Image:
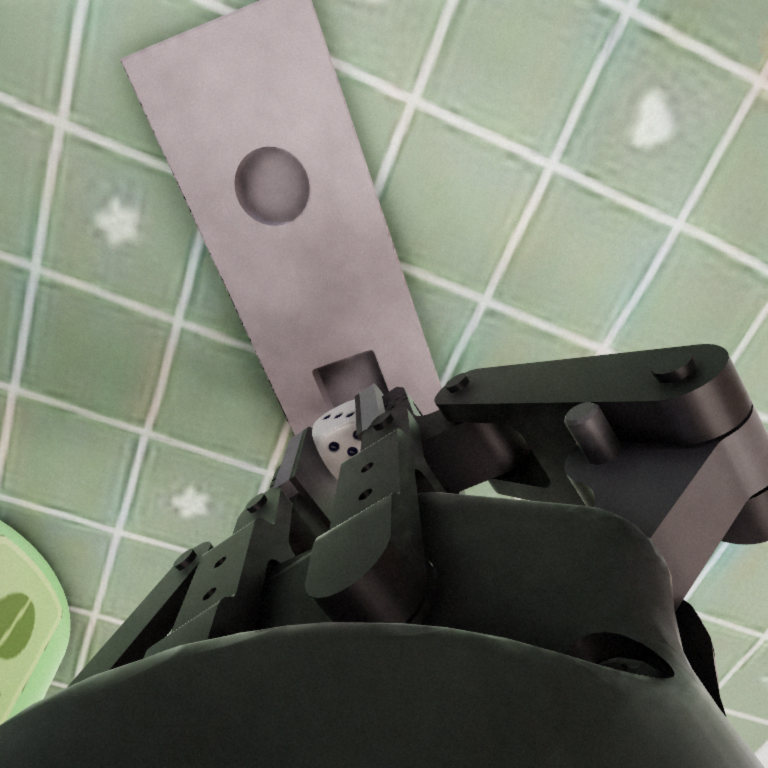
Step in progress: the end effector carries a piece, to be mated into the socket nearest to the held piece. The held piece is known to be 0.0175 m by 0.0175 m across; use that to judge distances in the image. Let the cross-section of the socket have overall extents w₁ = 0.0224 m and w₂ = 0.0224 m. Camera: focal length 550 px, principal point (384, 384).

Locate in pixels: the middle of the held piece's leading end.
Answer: (350, 428)
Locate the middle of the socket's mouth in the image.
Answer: (353, 388)
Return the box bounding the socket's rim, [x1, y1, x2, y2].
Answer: [310, 348, 394, 425]
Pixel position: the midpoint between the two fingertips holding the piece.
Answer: (352, 444)
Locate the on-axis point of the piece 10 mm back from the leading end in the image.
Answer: (351, 441)
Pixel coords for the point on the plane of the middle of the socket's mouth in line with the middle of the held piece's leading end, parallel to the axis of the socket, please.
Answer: (352, 399)
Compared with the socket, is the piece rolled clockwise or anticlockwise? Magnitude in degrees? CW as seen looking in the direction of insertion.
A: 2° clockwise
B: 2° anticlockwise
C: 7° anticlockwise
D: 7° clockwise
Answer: C
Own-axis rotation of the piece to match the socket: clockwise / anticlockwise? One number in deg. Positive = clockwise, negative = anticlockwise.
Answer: +7
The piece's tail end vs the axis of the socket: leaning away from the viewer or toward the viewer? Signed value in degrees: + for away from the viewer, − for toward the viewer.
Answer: -5
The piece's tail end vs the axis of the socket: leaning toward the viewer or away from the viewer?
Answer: toward
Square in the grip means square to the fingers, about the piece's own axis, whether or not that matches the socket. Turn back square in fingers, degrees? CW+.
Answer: -7°
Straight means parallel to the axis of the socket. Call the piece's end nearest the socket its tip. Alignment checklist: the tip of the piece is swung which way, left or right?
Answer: left
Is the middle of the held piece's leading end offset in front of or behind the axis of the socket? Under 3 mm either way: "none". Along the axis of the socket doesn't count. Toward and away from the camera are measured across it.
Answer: behind
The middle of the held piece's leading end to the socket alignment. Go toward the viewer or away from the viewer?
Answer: toward
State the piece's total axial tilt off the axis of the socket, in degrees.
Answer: 5°
